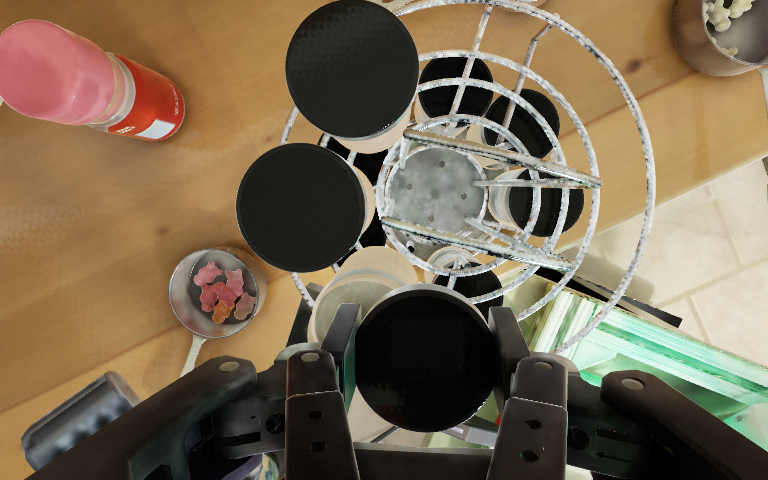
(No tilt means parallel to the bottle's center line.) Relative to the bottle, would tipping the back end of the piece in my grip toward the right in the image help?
Yes
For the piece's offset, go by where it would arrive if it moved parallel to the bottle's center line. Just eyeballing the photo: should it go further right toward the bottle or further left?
It should go further left.
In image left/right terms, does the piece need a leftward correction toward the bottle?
Yes
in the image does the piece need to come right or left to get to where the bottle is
left
